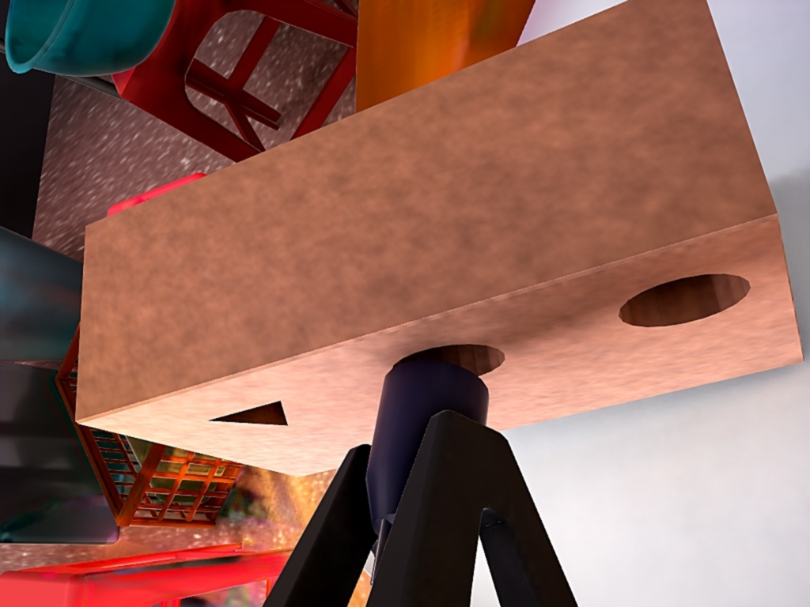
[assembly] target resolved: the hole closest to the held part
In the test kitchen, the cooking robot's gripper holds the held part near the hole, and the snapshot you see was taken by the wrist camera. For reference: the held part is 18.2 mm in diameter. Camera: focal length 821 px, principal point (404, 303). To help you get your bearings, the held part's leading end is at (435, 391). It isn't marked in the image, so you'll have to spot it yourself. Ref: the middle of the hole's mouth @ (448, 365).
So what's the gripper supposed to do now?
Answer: Swing the held part's rear end 13.2° to the right and 17.1° further from the camera, pivoting on its leading end. Shift the held part 2.8 mm to the right and 2.4 mm further from the camera. Then slide it straight in.
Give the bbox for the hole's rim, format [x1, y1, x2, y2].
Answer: [392, 344, 504, 383]
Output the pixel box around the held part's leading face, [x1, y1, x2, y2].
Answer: [383, 360, 488, 419]
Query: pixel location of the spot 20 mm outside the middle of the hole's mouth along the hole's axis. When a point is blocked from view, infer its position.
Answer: (463, 477)
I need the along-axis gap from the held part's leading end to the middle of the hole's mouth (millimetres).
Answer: 5.2 mm
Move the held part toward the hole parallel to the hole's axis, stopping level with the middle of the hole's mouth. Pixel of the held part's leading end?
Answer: (432, 362)
